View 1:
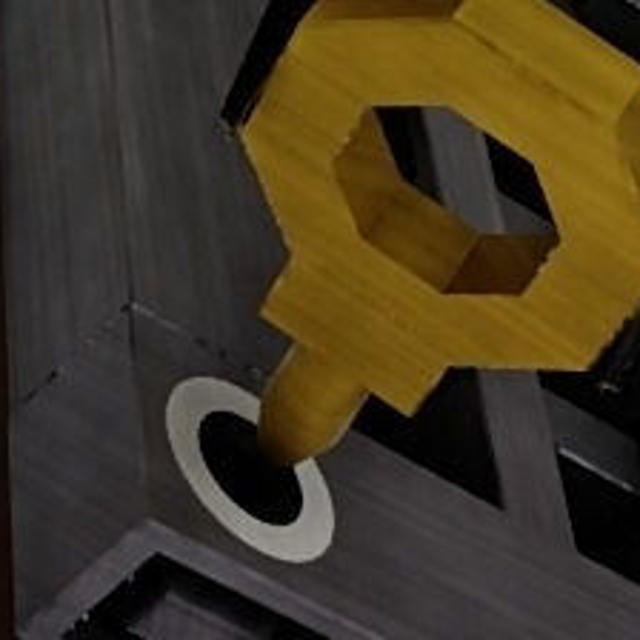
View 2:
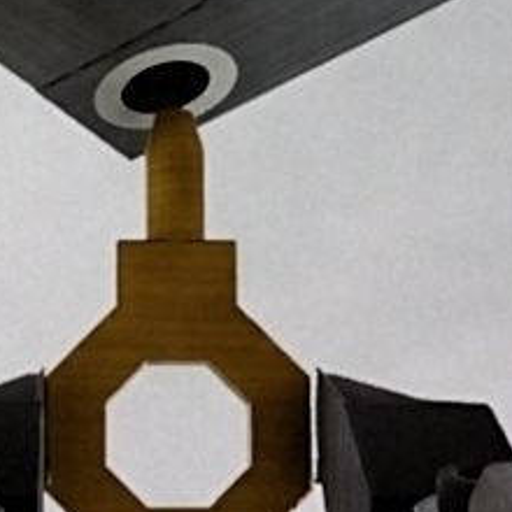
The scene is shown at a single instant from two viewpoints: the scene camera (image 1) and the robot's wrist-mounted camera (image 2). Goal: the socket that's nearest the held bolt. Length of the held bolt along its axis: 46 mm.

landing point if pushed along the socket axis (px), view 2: (167, 86)
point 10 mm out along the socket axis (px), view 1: (347, 383)
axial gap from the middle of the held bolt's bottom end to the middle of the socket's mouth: 3.0 mm

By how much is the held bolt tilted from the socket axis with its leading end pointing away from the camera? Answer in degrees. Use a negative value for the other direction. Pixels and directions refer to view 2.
-19

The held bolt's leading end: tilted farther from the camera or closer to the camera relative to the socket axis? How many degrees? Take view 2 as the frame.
19 deg closer
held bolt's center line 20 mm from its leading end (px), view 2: (176, 307)
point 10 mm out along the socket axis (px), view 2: (189, 169)

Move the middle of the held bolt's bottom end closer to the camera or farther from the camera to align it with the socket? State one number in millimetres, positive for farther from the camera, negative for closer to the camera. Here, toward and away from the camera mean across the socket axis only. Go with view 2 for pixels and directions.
+0.1
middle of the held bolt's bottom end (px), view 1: (281, 444)
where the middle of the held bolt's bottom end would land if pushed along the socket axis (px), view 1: (252, 468)

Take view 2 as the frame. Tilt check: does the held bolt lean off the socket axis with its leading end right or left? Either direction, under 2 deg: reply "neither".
right

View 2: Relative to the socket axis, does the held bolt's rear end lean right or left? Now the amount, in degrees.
15 deg left
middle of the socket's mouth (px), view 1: (250, 467)
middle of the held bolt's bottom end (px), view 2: (174, 110)
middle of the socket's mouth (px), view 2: (165, 87)
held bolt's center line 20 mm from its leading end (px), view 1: (389, 284)
